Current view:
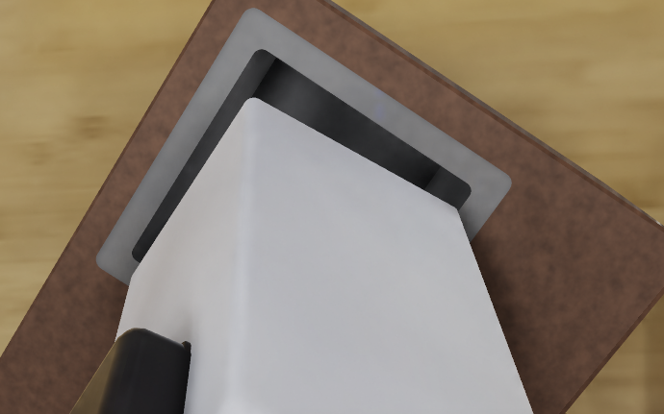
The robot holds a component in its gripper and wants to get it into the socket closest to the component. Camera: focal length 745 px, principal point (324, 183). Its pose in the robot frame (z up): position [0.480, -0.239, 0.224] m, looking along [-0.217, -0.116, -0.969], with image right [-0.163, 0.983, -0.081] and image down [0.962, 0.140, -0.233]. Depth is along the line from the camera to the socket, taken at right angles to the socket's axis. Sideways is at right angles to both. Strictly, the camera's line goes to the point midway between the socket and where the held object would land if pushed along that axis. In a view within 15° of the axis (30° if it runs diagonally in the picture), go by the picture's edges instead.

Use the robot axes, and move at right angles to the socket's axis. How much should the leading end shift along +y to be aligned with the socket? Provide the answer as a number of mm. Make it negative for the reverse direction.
-0.3
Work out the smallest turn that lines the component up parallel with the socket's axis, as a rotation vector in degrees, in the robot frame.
[9, -18, -3]
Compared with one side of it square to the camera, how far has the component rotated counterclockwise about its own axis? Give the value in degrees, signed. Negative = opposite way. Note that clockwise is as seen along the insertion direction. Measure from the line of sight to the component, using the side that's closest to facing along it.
-34
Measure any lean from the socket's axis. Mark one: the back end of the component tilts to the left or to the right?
right
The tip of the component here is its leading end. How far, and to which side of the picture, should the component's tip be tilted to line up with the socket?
14° to the right
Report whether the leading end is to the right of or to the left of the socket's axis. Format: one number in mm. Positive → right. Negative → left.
0.5
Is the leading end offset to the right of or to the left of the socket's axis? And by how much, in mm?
0.5 mm right
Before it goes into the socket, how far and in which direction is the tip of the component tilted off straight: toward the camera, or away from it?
16° toward the camera
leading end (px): (292, 243)
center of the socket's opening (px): (297, 223)
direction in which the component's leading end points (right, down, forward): [-0.06, -0.53, 0.85]
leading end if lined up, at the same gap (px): (290, 239)
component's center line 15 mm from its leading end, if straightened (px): (278, 278)
